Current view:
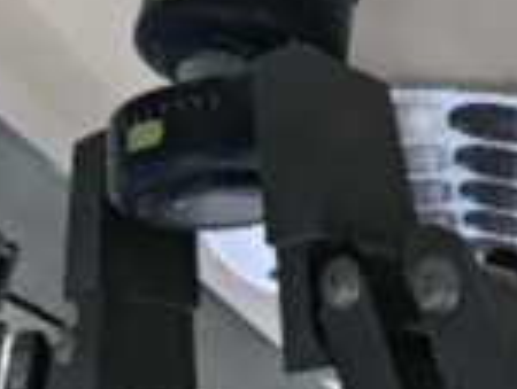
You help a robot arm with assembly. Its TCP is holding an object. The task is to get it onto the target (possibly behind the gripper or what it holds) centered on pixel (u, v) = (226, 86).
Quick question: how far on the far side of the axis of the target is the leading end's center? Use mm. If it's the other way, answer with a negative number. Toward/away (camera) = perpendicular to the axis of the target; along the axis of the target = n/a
-2
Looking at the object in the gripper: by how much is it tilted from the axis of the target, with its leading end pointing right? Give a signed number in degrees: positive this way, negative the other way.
-16
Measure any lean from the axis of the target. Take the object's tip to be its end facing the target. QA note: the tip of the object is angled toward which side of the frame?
Left
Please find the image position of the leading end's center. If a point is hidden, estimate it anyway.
(221, 116)
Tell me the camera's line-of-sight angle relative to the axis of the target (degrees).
67
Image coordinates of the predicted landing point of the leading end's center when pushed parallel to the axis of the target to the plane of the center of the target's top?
(228, 82)
